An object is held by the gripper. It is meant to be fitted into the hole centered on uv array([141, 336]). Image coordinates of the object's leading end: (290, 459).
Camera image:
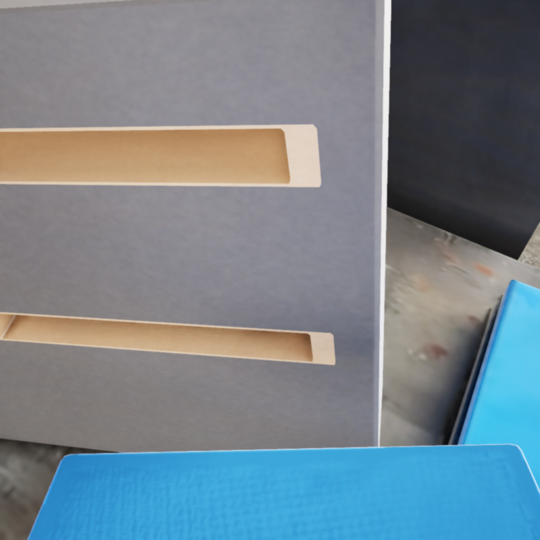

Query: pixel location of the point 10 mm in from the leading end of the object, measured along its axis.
(290, 520)
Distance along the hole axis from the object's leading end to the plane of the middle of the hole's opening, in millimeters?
25.8 mm
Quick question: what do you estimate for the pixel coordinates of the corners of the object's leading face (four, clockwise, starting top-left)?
(69, 444), (520, 441), (510, 474), (81, 476)
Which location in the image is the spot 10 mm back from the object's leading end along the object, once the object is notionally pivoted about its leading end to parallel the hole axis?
(280, 526)
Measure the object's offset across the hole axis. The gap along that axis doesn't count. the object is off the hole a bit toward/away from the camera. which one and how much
toward, 18.7 mm
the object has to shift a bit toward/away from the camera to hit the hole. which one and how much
away, 18.7 mm
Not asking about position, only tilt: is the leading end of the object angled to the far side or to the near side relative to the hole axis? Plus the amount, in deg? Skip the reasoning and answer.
15° to the far side
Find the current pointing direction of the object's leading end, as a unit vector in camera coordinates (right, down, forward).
[0.03, -0.56, 0.83]
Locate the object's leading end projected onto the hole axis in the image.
(93, 454)
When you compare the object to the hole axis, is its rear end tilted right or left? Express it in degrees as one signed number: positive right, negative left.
5
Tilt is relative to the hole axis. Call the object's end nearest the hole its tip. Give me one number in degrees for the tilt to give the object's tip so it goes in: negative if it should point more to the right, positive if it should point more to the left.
-5°
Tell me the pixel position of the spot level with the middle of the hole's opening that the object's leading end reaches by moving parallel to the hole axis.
(312, 326)
